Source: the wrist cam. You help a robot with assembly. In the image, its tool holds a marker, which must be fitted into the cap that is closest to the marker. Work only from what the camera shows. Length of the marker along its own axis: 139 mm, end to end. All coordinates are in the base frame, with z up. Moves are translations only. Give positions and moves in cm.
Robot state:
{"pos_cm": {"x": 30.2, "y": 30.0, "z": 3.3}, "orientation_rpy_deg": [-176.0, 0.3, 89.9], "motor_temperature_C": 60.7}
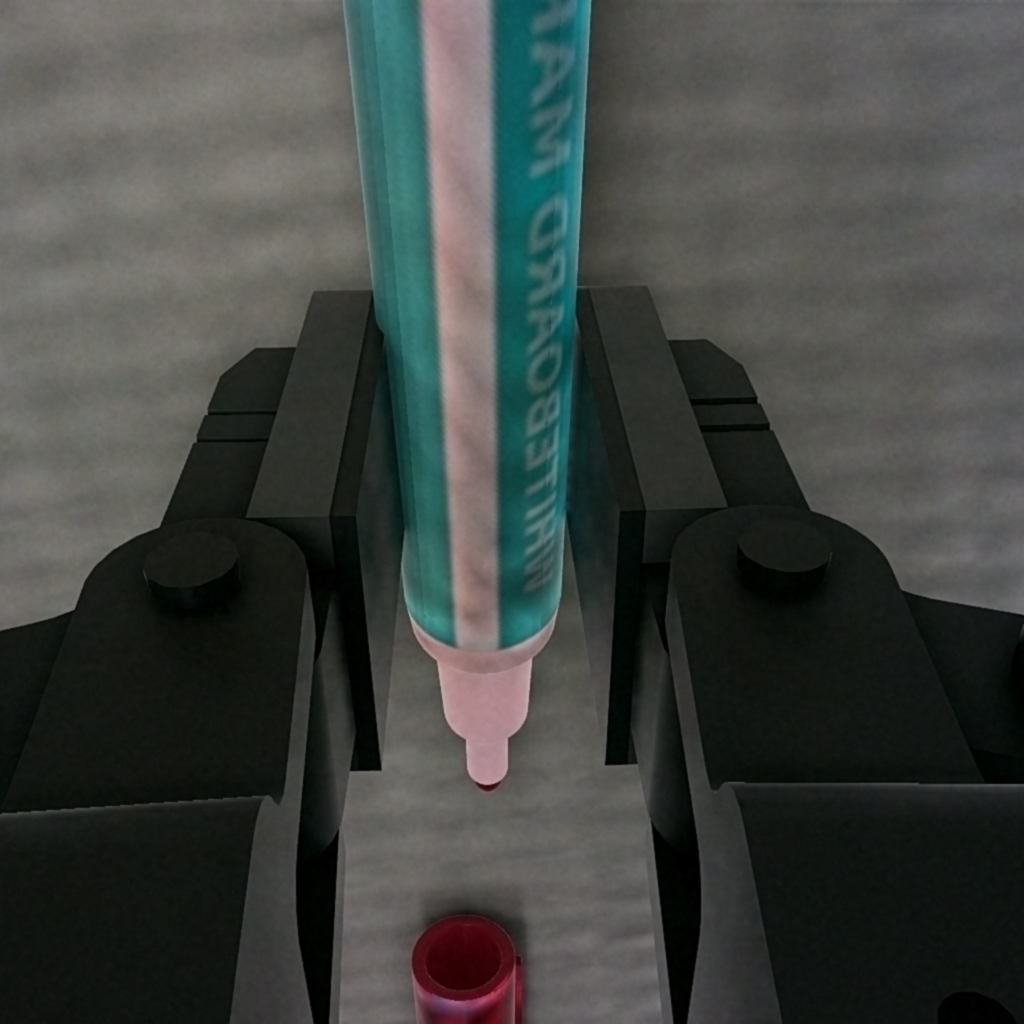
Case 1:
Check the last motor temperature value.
60.7 C

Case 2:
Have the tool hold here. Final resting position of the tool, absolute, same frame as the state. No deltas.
{"x": 30.2, "y": 30.0, "z": 3.3}
